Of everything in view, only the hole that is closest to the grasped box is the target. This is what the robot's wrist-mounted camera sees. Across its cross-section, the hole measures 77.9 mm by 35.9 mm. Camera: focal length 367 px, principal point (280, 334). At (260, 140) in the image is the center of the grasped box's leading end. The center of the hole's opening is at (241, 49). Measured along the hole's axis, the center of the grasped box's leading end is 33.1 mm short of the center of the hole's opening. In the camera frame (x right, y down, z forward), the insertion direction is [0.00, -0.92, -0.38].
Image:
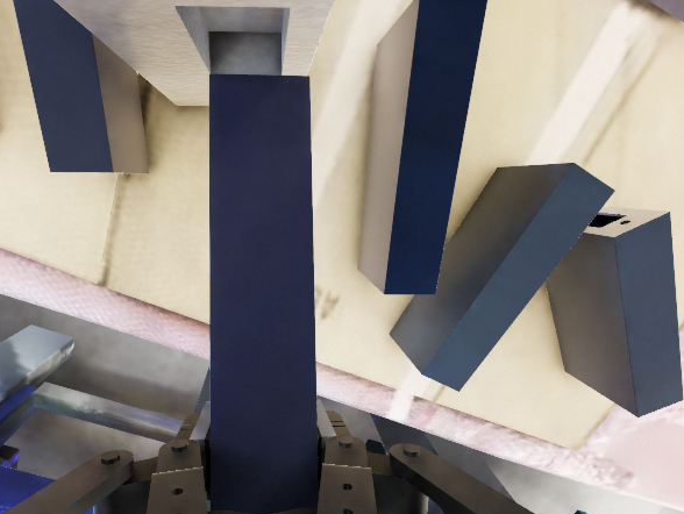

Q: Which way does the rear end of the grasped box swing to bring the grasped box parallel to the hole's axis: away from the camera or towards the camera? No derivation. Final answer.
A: Away
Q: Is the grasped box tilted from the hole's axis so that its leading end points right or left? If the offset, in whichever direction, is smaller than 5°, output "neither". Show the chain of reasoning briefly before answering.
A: Leading end at (260, 140)
50 mm back along its center line: (261, 251)
If it were straight, that would be at (262, 254)
The difference has a component of 1.5 px left
At about 2.16 px/mm, that's 1.5 / 2.16 = 0.7 mm
Its rear end leans asin(0.7 / 50) = 1° that way, so its leading end points right
Answer: neither
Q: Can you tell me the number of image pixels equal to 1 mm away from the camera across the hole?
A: 0.8
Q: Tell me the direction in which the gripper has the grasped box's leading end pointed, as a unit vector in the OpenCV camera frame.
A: [-0.02, -1.00, 0.06]
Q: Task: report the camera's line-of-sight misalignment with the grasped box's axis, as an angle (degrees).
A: 58
